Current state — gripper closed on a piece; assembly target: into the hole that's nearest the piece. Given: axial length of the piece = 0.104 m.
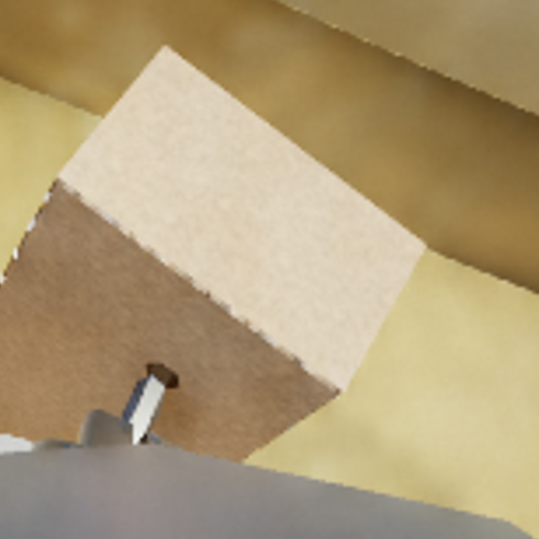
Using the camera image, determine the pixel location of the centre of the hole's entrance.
(162, 375)
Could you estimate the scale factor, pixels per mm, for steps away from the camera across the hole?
2.9
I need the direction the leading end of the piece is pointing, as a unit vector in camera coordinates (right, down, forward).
[0.33, -0.68, 0.65]
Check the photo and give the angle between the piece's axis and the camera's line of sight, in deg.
50°
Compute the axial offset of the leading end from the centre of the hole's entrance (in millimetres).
3.9 mm
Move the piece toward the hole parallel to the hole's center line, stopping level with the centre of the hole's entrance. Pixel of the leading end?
(163, 370)
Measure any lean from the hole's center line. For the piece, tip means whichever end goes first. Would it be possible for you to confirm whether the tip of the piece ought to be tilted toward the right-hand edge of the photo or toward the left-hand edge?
It ought to be tilted toward the right-hand edge.
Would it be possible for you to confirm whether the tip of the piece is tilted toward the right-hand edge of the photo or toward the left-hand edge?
It is tilted toward the left-hand edge.
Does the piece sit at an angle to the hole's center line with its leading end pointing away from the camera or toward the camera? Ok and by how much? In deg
Hard to tell from this view: somewhere between 7° toward and 22° away. I'd look again from closer, or from another side.
